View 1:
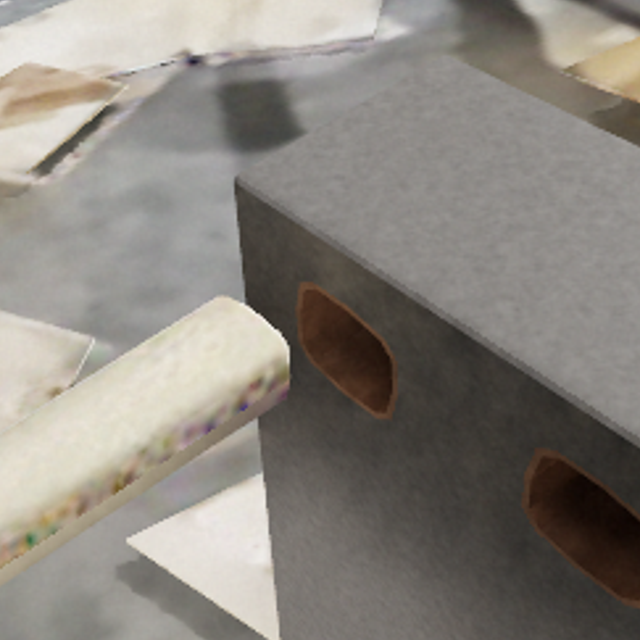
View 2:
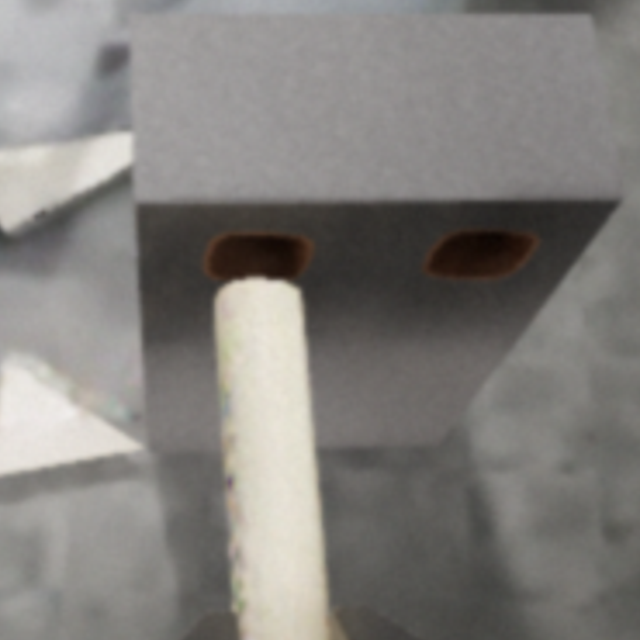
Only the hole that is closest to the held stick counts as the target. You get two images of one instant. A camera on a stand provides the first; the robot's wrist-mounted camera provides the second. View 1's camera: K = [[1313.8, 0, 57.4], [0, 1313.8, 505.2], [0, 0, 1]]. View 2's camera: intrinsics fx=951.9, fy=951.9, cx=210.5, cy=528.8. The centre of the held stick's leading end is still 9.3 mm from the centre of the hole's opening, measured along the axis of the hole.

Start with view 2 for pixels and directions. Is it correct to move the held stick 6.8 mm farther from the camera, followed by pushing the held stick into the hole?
Yes. It's already straight, so go ahead.
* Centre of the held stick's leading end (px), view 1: [262, 340]
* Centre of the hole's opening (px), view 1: [345, 351]
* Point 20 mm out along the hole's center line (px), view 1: [192, 448]
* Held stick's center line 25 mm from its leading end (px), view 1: [56, 471]
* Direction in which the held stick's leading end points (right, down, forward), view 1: [0.81, -0.53, 0.25]
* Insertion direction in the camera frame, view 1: [0.82, -0.52, 0.25]
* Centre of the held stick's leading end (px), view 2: [256, 292]
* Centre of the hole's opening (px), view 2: [258, 258]
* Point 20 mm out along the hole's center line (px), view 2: [266, 387]
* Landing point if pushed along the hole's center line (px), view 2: [252, 231]
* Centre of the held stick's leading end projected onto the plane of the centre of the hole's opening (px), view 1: [334, 295]
